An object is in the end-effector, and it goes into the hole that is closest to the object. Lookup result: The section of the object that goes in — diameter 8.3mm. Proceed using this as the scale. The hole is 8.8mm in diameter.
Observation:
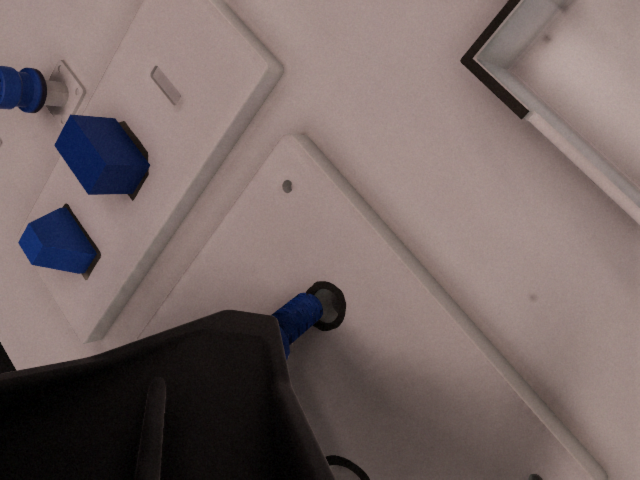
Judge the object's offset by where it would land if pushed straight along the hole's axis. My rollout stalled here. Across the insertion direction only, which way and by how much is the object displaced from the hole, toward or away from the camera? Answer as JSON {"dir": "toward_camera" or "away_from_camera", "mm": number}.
{"dir": "away_from_camera", "mm": 3.2}
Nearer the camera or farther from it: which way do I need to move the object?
Nearer the camera.
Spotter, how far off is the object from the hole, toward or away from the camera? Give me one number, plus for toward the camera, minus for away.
-3.2 mm
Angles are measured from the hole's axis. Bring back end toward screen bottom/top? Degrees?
Toward screen top, 15°
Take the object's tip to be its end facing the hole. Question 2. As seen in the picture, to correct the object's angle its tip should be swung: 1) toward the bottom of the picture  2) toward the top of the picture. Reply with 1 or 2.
1
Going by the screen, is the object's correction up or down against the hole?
The correction is down on the screen.
